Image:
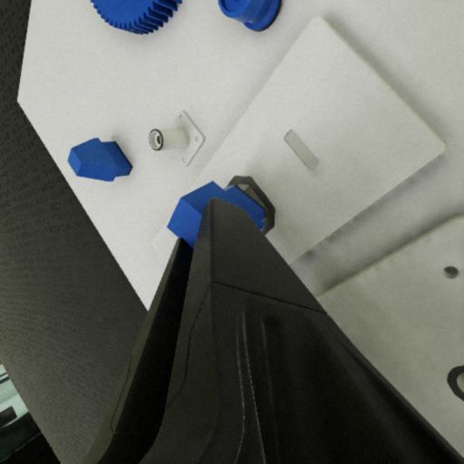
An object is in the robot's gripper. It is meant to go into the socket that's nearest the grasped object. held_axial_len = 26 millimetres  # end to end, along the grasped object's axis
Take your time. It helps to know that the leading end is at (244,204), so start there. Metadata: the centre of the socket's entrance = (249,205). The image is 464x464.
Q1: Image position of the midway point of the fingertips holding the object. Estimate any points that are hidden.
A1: (211,225)
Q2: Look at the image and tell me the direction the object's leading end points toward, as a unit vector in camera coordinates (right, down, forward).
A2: [0.48, -0.40, 0.78]
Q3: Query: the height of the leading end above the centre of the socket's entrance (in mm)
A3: 7
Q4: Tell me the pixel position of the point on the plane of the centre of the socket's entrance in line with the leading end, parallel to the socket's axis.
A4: (256,201)
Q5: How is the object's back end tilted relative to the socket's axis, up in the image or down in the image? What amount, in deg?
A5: 10° down
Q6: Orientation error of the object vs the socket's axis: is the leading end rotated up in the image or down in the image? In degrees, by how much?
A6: 10° up
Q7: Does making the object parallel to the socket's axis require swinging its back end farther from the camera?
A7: Yes
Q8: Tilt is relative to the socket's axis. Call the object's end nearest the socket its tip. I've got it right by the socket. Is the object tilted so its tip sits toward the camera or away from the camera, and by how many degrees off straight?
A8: Tip away from the camera, 4°
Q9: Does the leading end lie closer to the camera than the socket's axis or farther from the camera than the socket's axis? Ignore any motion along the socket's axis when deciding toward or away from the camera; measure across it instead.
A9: Closer
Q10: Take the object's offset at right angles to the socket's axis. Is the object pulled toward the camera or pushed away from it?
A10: pulled
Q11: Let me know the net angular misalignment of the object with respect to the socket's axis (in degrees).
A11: 11
